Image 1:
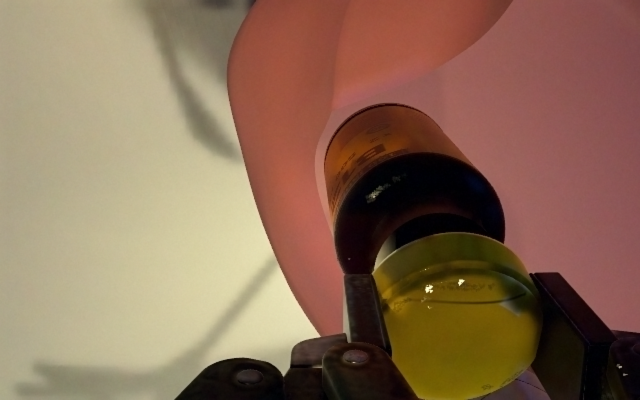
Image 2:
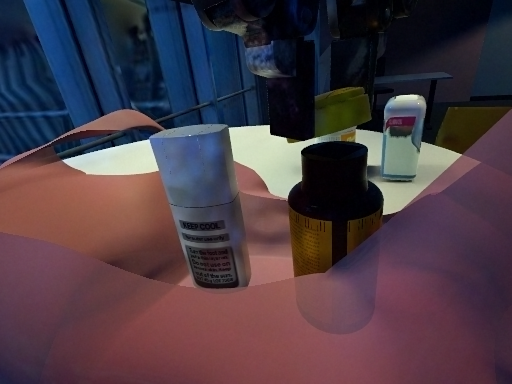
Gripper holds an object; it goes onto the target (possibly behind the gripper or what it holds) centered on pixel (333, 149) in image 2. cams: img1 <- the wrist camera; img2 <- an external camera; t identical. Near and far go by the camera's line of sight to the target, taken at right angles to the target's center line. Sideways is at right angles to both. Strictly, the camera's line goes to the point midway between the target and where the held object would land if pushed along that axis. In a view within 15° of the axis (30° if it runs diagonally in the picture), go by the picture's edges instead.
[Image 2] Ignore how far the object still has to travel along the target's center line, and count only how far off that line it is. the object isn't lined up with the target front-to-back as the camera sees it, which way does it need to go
forward, toward the camera

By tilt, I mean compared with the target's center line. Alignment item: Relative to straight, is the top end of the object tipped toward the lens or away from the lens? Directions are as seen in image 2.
The top end is tipped 9° away from the lens.

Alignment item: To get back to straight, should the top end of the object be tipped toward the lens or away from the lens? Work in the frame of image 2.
The top end should be tipped 9° toward the lens.

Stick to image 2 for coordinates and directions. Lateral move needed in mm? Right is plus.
2.6 mm

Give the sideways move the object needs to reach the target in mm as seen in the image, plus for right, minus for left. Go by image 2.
+2.6 mm

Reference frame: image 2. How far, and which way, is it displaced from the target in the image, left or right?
2.6 mm left

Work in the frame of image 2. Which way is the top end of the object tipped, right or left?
It's tipped left.
